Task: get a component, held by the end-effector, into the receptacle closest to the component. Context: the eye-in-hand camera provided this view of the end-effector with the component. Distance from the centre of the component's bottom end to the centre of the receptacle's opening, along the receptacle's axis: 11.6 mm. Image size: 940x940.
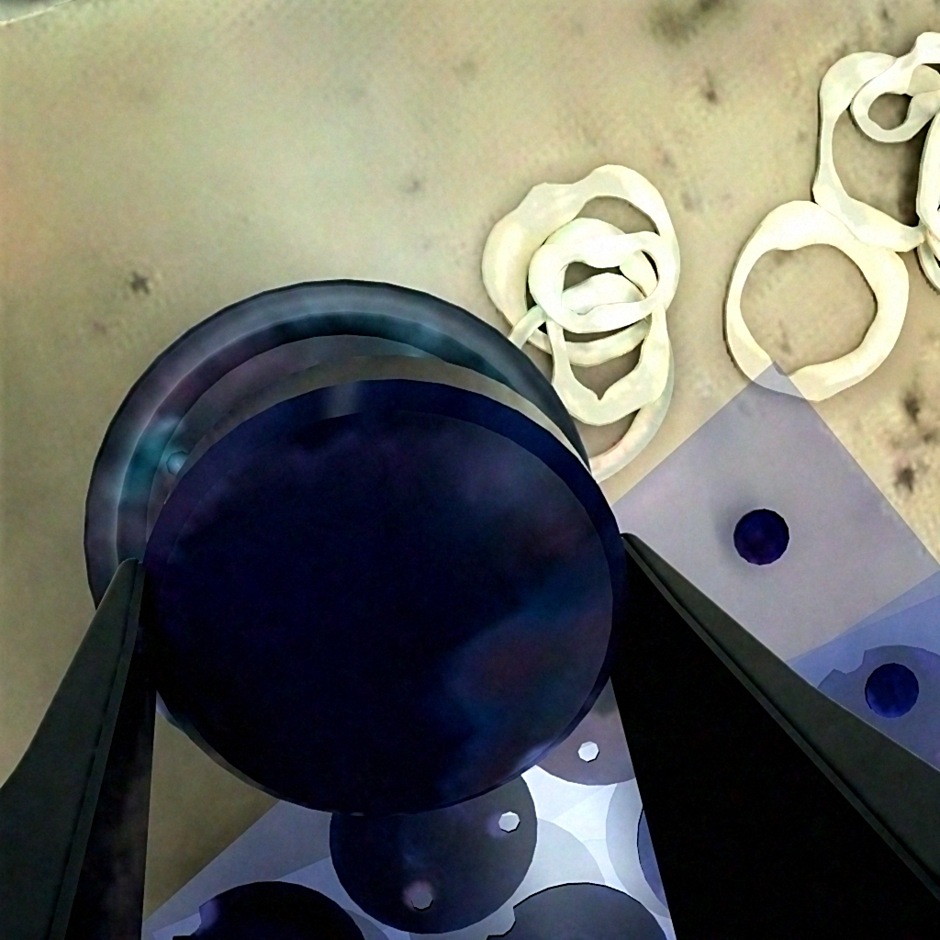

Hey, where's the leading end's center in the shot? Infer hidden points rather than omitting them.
(386, 575)
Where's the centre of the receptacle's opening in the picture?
(349, 538)
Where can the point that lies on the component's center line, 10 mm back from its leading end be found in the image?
(389, 611)
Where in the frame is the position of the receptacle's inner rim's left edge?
(118, 542)
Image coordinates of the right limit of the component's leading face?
(607, 570)
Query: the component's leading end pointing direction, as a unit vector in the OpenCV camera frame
[-0.11, -0.35, 0.93]
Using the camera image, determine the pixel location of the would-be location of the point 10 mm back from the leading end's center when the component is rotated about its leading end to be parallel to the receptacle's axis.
(389, 590)
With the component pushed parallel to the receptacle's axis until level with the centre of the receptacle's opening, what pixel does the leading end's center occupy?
(383, 560)
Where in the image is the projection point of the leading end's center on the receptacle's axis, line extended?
(349, 551)
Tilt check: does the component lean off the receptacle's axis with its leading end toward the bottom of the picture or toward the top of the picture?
up
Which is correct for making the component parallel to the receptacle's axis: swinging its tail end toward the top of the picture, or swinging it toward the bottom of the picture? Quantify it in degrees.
up, 16°
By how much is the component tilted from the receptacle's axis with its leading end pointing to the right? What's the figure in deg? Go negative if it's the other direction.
0
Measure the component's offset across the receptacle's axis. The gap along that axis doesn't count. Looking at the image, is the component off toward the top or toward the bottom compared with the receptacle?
It's off toward the bottom of the image.
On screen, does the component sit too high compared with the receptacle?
No
